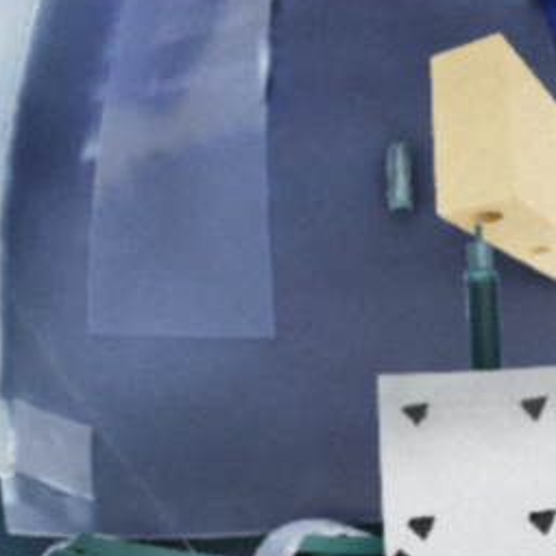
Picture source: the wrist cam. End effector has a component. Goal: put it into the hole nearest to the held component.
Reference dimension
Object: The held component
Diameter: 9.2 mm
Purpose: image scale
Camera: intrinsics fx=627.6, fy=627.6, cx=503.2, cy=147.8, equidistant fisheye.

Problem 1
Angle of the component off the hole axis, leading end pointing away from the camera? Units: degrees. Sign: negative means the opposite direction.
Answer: -14
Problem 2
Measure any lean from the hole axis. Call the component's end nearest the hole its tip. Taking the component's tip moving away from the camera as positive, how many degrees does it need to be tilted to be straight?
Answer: 14°
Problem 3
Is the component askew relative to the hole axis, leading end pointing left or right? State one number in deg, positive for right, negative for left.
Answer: 1
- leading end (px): (478, 223)
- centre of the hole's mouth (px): (486, 217)
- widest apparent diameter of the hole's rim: 34 px
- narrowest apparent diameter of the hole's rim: 11 px
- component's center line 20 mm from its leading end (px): (482, 292)
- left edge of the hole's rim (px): (469, 218)
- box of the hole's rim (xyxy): [469, 211, 503, 223]
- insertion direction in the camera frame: [-0.09, -0.89, 0.44]
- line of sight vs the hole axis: 70°
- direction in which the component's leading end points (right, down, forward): [-0.06, -0.98, 0.21]
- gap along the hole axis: 3 mm
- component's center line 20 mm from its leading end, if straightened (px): (483, 290)
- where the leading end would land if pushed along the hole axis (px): (477, 214)
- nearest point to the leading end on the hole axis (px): (487, 226)
